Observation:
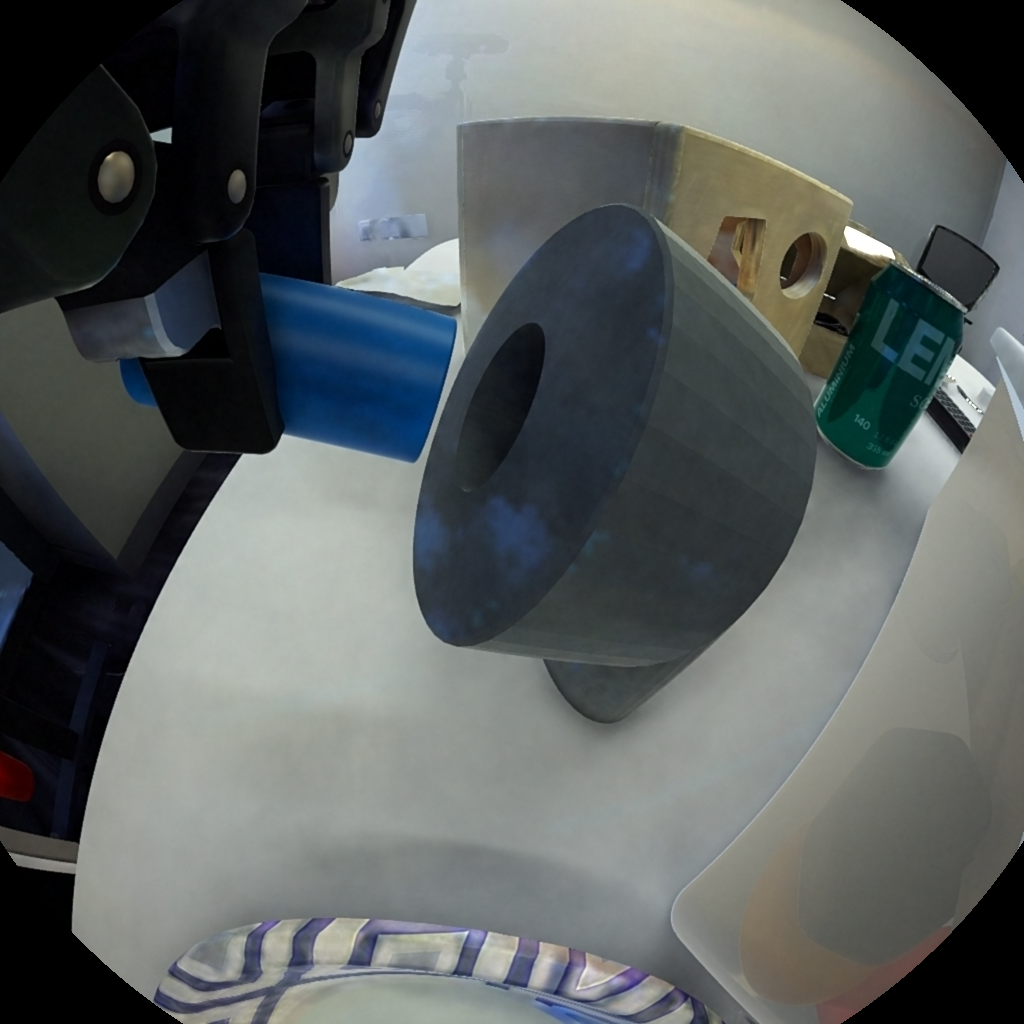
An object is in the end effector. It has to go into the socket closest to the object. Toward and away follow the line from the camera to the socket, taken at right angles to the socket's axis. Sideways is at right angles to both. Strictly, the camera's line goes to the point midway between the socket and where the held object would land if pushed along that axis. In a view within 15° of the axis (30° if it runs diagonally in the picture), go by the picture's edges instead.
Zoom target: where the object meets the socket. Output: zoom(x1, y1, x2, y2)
zoom(210, 200, 640, 630)
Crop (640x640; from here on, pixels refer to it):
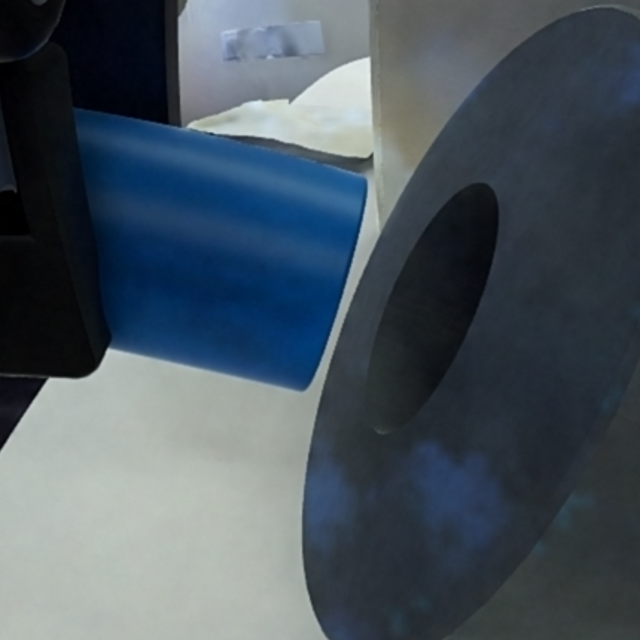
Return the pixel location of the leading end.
(332, 284)
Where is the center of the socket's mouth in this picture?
(423, 304)
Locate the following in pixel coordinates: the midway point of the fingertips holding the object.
(76, 274)
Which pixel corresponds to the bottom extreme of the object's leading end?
(303, 390)
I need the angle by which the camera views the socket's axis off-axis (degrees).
72
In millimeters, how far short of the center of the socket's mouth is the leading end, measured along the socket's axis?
11.3 mm
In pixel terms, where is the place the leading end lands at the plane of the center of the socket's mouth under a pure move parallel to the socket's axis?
(409, 314)
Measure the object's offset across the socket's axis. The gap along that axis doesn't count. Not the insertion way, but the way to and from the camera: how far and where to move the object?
3.7 mm closer to the camera
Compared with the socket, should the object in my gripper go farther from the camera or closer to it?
It should go closer to the camera.
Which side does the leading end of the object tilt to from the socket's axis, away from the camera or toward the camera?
Toward
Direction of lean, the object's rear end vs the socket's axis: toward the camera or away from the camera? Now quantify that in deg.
4° away
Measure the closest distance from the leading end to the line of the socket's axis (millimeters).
4.2
